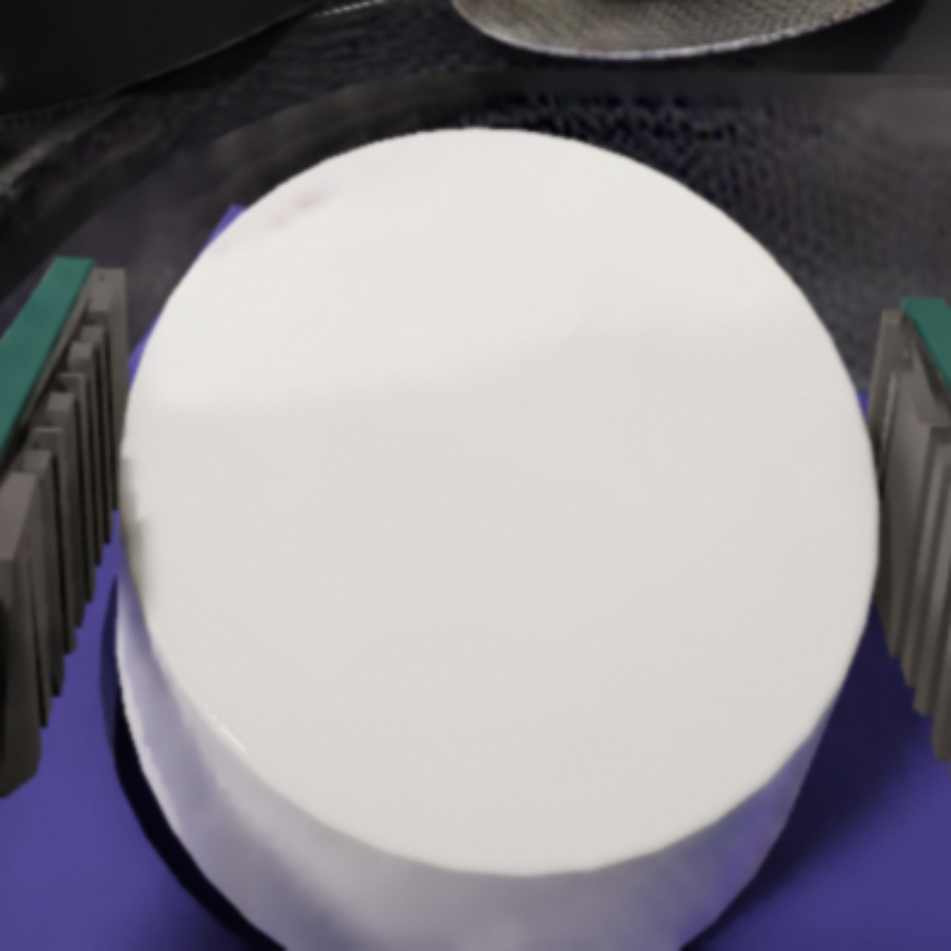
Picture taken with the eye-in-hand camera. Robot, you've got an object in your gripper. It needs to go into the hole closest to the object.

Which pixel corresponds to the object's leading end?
x=465, y=597
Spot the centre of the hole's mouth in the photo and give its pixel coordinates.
x=435, y=631
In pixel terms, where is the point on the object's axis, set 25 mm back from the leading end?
x=478, y=531
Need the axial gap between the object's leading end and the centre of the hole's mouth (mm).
16.2
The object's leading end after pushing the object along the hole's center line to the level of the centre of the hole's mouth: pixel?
x=459, y=669
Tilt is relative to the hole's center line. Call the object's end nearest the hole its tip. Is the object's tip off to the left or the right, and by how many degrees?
The left, 2°
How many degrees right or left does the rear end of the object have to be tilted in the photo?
2° left.
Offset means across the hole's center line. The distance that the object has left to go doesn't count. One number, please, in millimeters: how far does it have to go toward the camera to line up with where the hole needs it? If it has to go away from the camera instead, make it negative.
-4.8 mm
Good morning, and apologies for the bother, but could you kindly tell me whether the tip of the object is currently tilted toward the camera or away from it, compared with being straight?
Away
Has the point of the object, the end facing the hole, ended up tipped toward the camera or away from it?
Away from it
